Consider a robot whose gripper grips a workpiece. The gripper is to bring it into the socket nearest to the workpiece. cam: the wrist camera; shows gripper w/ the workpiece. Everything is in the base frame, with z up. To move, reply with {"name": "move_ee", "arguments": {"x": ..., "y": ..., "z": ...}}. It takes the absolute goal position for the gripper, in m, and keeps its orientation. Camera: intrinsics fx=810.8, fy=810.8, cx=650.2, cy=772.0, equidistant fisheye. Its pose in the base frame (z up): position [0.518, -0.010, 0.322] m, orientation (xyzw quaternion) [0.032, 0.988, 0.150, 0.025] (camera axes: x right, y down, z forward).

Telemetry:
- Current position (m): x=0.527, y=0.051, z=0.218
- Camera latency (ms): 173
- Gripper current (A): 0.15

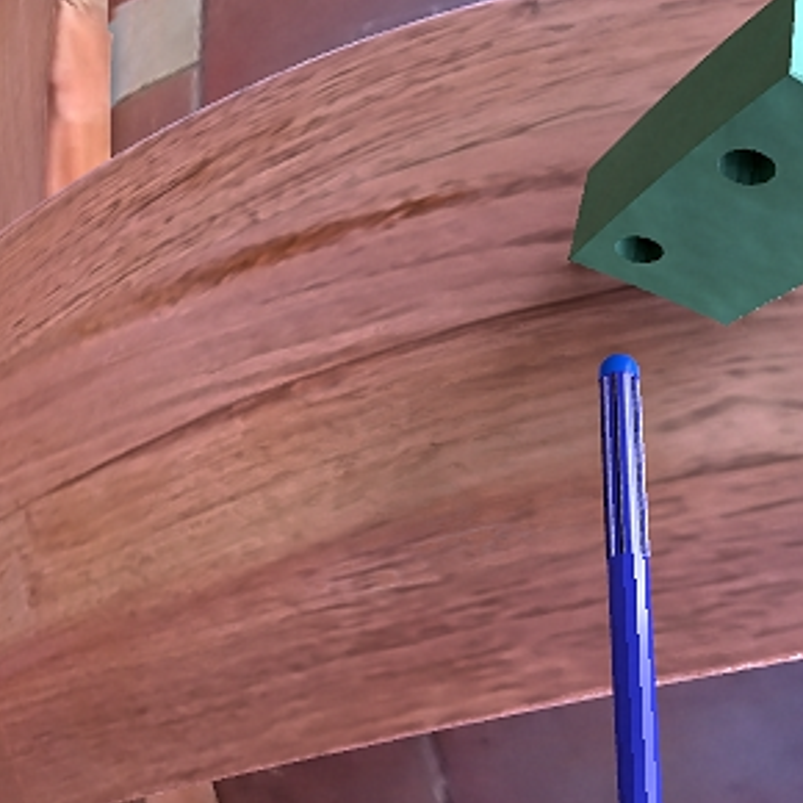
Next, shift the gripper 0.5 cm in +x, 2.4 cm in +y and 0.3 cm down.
{"name": "move_ee", "arguments": {"x": 0.532, "y": 0.075, "z": 0.215}}
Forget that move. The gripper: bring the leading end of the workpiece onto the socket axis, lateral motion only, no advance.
{"name": "move_ee", "arguments": {"x": 0.528, "y": 0.053, "z": 0.211}}
